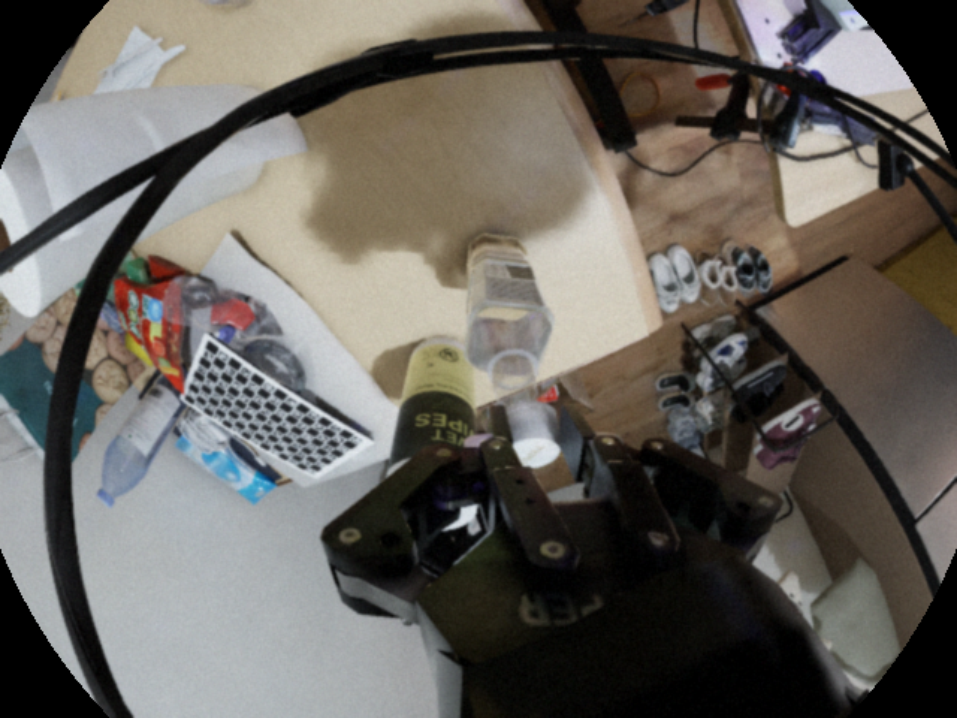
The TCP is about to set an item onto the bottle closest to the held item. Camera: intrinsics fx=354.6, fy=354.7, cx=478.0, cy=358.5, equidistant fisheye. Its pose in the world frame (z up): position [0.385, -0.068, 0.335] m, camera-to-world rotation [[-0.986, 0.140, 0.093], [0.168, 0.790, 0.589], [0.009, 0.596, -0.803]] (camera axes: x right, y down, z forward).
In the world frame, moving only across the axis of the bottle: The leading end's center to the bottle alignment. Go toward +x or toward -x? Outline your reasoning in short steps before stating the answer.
Move to the right ≈ -3.1 mm, along [-1.00, -0.01, 0.00]
Move further from the camera ≈ 3.4 mm, along [-0.01, 1.00, 0.00]
x: -3.1 × -1.0 + 3.4 × -0.01 = 3.1 mm
Final answer: +x

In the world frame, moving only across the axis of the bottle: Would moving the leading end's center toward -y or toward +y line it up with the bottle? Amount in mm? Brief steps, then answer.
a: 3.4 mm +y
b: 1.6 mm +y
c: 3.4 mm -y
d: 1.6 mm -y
Move to the right ≈ -3.1 mm, along [-1.00, -0.01, 0.00]
Move further from the camera ≈ 3.4 mm, along [-0.01, 1.00, 0.00]
y: -3.1 × -0.01 + 3.4 × 1.0 = 3.4 mm
Final answer: a

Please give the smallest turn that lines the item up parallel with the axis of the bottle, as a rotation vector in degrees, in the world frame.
[7, 0, 0]

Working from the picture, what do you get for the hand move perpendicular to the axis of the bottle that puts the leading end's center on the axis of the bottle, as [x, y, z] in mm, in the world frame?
[3.1, 3.4, 0.0]

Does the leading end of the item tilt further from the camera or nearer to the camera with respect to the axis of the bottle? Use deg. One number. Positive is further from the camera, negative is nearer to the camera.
-7

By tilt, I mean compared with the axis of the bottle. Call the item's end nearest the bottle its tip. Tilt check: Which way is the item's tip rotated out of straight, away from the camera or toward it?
The tip is rotated 7° toward the camera.

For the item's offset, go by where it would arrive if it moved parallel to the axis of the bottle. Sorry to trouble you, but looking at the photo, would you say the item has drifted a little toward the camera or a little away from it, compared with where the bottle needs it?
toward

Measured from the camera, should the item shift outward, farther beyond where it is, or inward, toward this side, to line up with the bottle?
Outward
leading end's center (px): [525, 419]
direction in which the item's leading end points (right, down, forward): [-0.04, -0.69, 0.72]
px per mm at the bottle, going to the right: 1.7
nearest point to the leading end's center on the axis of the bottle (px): [520, 424]
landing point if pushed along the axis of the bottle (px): [520, 387]
